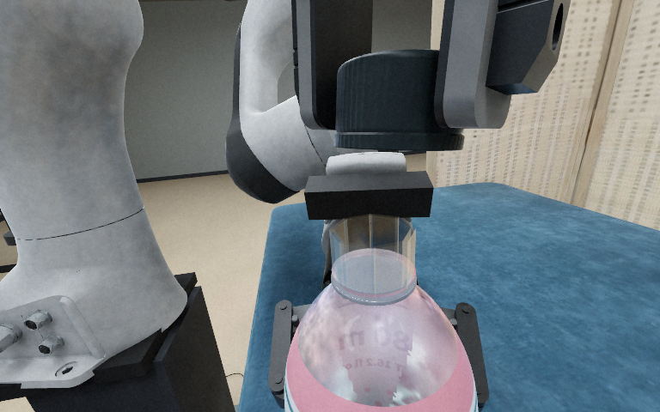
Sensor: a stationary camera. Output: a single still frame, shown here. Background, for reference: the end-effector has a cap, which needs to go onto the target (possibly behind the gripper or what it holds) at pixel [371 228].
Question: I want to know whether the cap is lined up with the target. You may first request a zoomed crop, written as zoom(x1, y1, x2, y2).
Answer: zoom(250, 0, 560, 310)
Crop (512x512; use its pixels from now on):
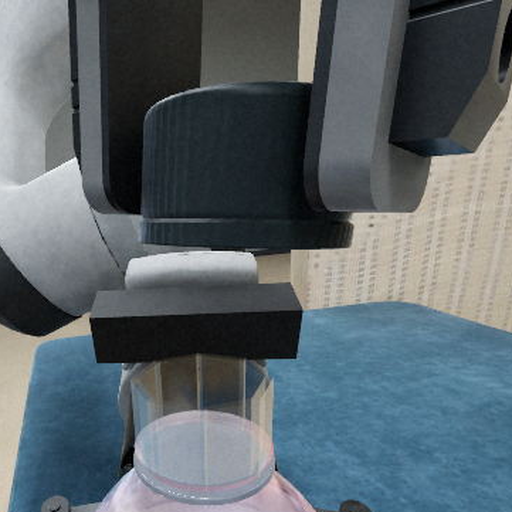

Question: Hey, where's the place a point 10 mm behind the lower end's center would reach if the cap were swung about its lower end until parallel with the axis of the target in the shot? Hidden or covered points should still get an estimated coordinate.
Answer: (239, 175)

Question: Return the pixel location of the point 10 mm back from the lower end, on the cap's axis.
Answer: (244, 175)

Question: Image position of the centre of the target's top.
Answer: (200, 377)

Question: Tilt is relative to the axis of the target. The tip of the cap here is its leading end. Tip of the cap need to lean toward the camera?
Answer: No

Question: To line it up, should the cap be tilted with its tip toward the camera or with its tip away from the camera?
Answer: Tilt it 5° with its tip away from the camera.

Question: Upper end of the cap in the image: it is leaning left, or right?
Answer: right

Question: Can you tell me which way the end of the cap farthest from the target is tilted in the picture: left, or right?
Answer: Right

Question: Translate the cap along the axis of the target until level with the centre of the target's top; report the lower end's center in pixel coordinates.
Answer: (239, 387)

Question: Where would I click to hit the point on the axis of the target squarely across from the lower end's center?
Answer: (196, 243)

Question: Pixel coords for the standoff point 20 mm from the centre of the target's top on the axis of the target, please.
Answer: (197, 269)

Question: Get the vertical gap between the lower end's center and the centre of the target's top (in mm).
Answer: 24.3

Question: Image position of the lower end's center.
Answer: (239, 244)

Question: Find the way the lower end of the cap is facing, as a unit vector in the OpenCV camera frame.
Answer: [-0.01, 0.97, 0.25]

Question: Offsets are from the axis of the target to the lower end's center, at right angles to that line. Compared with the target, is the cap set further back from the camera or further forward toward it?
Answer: Further forward

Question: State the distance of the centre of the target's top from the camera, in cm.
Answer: 8.2 cm
